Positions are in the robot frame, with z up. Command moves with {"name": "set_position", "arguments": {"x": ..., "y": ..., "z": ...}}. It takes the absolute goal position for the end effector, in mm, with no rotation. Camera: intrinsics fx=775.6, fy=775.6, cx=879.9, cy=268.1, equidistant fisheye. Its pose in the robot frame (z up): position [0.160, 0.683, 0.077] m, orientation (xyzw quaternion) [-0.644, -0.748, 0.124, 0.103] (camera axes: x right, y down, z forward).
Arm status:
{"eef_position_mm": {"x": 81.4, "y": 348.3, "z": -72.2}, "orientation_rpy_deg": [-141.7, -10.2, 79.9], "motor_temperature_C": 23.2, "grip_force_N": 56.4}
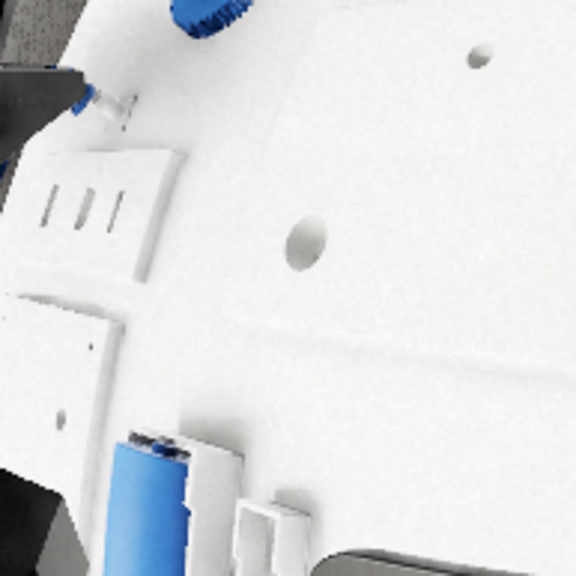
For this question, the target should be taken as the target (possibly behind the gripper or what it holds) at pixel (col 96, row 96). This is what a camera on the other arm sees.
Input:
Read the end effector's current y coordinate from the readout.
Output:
348.3
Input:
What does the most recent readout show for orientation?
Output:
[-141.7, -10.2, 79.9]
